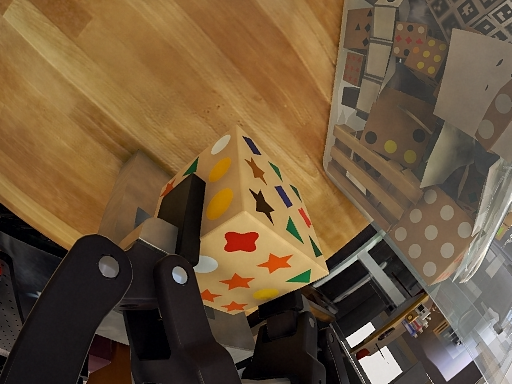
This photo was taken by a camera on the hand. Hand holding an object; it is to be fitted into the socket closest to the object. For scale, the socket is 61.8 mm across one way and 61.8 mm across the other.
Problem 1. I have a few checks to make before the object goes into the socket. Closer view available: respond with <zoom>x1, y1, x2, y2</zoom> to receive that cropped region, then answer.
<zoom>60, 124, 320, 384</zoom>
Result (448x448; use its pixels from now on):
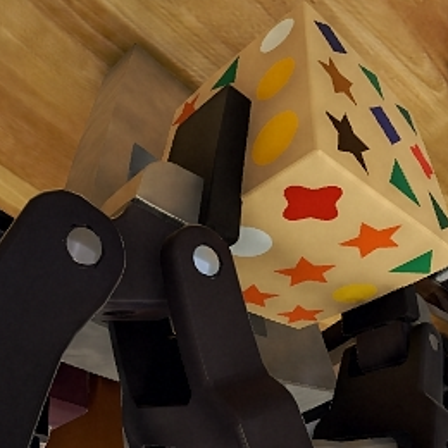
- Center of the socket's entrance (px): [195, 239]
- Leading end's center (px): [230, 222]
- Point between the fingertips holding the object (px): [300, 165]
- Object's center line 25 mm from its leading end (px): [289, 186]
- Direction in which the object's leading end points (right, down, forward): [-0.78, 0.53, 0.34]
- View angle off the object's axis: 49°
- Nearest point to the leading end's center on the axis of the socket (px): [238, 206]
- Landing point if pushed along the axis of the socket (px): [185, 256]
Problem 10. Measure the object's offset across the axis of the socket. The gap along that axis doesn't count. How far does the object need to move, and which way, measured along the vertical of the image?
2.5 mm toward the top
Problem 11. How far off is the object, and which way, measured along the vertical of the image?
2.5 mm toward the bottom
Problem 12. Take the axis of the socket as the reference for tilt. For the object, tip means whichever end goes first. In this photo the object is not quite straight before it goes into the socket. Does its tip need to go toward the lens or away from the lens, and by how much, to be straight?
Toward the lens, 14°
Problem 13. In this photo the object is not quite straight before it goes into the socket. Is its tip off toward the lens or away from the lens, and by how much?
Away from the lens, 14°
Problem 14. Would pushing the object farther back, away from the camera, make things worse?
No
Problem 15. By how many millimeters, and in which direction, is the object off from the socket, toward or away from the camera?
11.5 mm toward the camera
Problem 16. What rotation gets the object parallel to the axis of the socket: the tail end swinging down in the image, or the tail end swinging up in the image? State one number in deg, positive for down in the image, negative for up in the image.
-4
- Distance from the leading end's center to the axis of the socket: 11.8 mm
